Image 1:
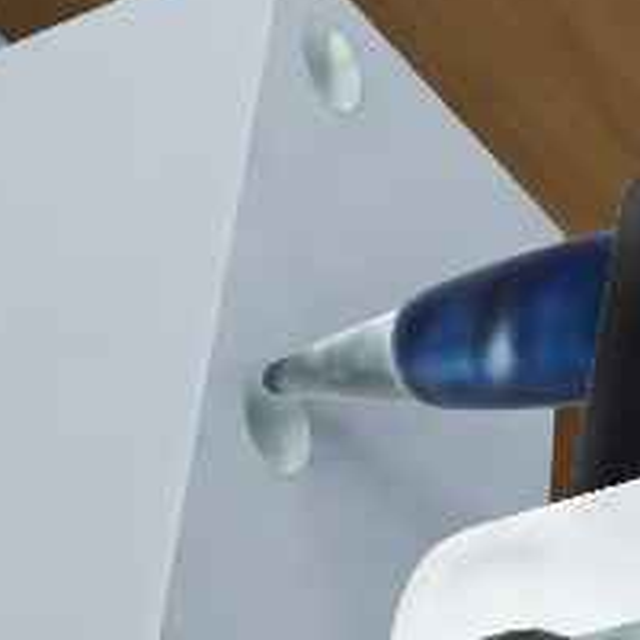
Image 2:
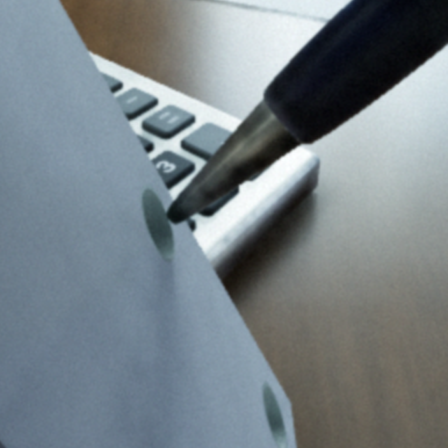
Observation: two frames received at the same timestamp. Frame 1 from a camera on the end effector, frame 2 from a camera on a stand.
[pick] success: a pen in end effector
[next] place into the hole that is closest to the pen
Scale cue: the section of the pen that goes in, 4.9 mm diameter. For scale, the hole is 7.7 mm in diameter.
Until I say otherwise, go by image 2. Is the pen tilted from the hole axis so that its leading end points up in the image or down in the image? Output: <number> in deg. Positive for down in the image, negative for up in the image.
20

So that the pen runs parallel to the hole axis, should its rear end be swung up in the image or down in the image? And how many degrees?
Down, 20°

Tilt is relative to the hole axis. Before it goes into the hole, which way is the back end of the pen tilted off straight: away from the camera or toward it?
The back end is tilted 2° toward the camera.

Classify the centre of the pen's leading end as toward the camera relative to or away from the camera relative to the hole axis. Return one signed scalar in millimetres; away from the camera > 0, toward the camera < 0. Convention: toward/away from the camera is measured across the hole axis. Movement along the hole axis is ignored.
2.8

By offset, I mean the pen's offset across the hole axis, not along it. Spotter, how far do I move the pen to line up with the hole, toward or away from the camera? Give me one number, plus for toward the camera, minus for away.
+2.8 mm
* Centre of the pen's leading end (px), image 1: [267, 380]
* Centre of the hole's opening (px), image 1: [278, 418]
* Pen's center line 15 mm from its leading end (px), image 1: [411, 355]
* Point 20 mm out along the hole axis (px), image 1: [520, 335]
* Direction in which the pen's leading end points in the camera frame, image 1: [-0.78, 0.21, 0.60]
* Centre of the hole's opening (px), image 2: [158, 222]
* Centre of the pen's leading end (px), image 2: [169, 220]
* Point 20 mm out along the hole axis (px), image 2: [332, 156]
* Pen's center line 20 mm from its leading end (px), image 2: [304, 102]
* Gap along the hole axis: 0.4 mm
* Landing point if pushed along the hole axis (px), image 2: [166, 221]
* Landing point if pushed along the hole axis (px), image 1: [262, 382]

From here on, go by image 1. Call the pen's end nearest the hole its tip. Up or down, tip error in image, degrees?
Up 6°
